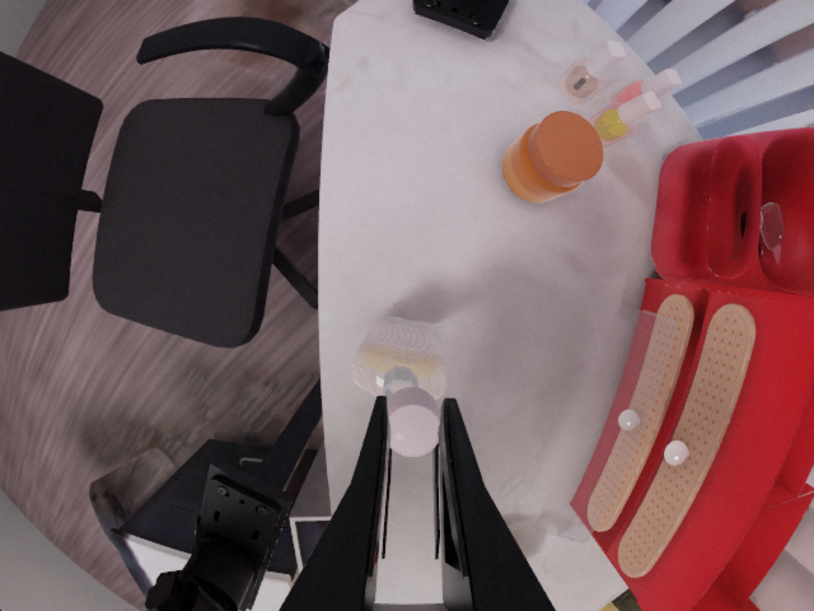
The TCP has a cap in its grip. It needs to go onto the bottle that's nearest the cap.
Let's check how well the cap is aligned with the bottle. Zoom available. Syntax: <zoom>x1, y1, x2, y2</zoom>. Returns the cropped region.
<zoom>340, 320, 470, 450</zoom>
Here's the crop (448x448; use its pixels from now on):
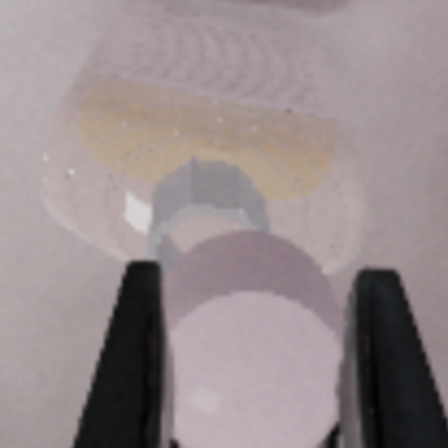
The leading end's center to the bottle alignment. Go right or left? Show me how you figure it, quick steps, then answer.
Leading end at [246, 317], bottle at [206, 265]
Gap along the axis ≈ 11.8 mm
Pushed straight on, it lands at [243, 280]
Its miss has a component of 36.0 px right
Scale that way ≈ 8.02 px/mm
Offset = 36.0 / 8.02 = 4.5 mm
Final answer: left
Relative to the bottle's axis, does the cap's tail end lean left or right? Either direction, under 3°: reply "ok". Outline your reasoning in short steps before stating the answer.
Leading end at [246, 317]
20 mm back along its center line: [250, 373]
If it were straight, that would be at [251, 396]
The difference has a component of 1.0 px left
At about 9.96 px/mm, that's 1.0 / 9.96 = 0.1 mm
Its tail end leans asin(0.1 / 20) = 0° that way
Final answer: ok
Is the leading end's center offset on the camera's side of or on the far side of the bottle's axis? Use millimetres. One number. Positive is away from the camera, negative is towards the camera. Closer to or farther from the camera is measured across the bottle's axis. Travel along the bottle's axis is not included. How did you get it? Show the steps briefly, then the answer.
Leading end at [246, 317], bottle at [206, 265]
Gap along the axis ≈ 11.8 mm
Pushed straight on, it lands at [243, 280]
Its miss has a component of 16.2 px away from the camera
Scale that way ≈ 7.36 px/mm
Offset = 16.2 / 7.36 = 2.2 mm
Final answer: 2.2
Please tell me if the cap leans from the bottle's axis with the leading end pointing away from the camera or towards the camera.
away
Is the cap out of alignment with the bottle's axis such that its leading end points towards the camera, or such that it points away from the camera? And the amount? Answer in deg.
away, 8°
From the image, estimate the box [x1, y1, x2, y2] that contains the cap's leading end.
[155, 230, 336, 401]
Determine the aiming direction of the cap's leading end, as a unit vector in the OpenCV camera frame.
[-0.01, 0.01, 1.00]
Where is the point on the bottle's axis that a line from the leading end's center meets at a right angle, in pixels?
[206, 302]
